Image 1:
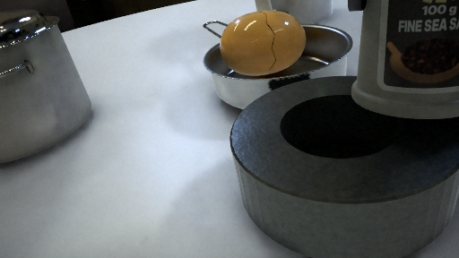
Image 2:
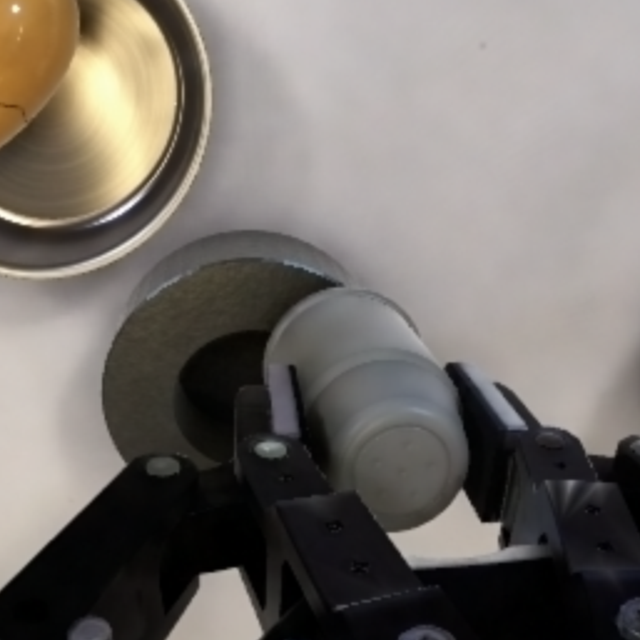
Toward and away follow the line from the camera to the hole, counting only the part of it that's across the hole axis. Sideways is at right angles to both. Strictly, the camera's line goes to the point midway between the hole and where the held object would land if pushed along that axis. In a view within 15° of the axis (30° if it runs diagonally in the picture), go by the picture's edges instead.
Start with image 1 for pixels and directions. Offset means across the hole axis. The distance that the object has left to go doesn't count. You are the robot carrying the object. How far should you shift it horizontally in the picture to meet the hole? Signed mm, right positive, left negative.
-27 mm

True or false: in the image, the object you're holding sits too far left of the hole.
False

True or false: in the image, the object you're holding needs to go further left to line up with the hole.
True

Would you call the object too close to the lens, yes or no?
No

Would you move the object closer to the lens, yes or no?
Yes

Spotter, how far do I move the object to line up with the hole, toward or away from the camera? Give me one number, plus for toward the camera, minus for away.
+12 mm

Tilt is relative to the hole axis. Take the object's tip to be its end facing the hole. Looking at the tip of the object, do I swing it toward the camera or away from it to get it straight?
Away

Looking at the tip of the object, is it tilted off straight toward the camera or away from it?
Toward

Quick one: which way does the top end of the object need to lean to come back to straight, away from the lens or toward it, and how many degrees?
Toward the lens, 9.4°
